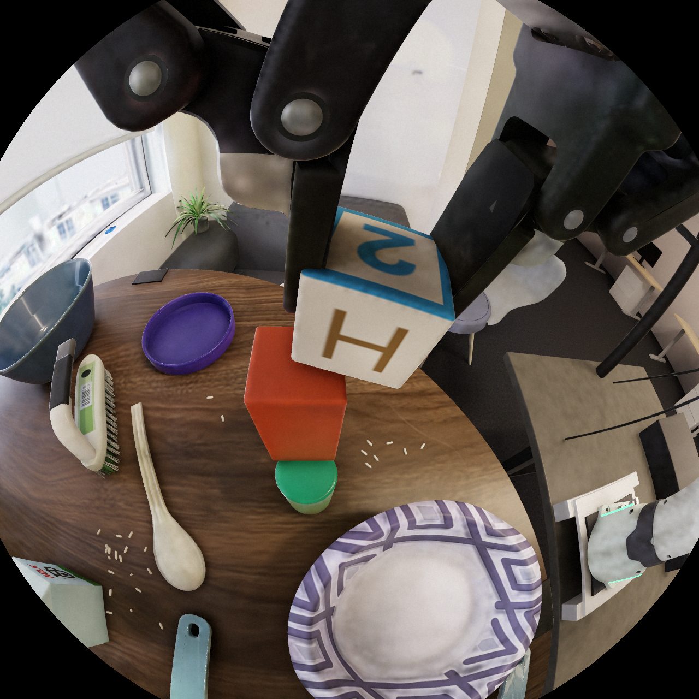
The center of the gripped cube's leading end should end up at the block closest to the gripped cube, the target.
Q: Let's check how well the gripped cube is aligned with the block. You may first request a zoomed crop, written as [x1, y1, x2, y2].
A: [100, 70, 480, 450]
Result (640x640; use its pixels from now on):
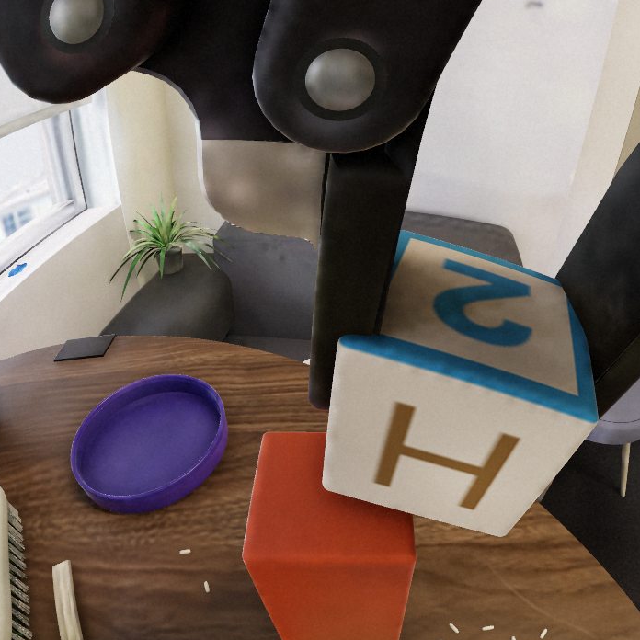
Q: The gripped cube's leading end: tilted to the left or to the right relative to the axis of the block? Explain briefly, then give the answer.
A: Leading end at [429, 443]
30 mm back along its center line: [484, 306]
If it were straight, that would be at [456, 291]
The difference has a component of 26.9 px to the right
At about 7.54 px/mm, that's 26.9 / 7.54 = 3.6 mm
Its top leans asin(3.6 / 30) = 7° that way, so its leading end points to the left
So: left
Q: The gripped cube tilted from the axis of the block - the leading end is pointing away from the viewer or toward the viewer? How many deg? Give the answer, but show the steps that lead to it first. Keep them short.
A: Leading end at [429, 443]
30 mm back along its center line: [484, 306]
If it were straight, that would be at [456, 291]
The difference has a component of 9.5 px toward the viewer
At about 3.76 px/mm, that's 9.5 / 3.76 = 2.5 mm
Its top leans asin(2.5 / 30) = 5° that way, so its leading end points away from the viewer
So: away, 5°
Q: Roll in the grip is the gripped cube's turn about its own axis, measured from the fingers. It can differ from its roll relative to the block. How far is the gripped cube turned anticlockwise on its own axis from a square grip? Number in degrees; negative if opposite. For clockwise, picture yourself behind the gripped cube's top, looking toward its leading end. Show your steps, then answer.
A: Across its leading end, its midline runs from [345, 420] to [510, 467]
Square in the fingers, that would run from [342, 435] to [509, 451]
So it's rolled about 13° clockwise
So: -13
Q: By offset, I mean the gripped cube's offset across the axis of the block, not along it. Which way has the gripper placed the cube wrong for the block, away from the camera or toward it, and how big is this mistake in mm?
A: Away from the camera, 5.0 mm.
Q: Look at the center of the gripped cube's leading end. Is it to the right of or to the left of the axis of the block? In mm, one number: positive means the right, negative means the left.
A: 17.1
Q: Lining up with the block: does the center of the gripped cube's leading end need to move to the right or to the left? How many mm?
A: left, 17.1 mm
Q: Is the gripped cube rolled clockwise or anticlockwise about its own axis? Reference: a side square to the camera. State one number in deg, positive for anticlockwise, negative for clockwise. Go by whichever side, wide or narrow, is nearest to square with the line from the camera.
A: 8
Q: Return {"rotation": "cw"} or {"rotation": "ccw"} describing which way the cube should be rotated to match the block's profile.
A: {"rotation": "ccw"}
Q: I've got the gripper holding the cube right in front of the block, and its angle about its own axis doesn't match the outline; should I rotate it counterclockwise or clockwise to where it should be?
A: Rotate it 13° counterclockwise.
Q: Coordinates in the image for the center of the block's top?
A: [330, 488]
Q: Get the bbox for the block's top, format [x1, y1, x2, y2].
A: [238, 428, 418, 561]
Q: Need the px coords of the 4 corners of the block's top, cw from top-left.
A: [262, 428], [407, 430], [418, 561], [238, 559]
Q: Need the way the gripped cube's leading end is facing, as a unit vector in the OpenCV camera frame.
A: [-0.22, 0.55, 0.80]
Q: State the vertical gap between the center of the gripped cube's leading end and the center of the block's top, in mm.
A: 8.0 mm
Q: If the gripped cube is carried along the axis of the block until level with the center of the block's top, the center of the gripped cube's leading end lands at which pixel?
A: [424, 472]
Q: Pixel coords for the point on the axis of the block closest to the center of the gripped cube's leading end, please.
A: [328, 459]
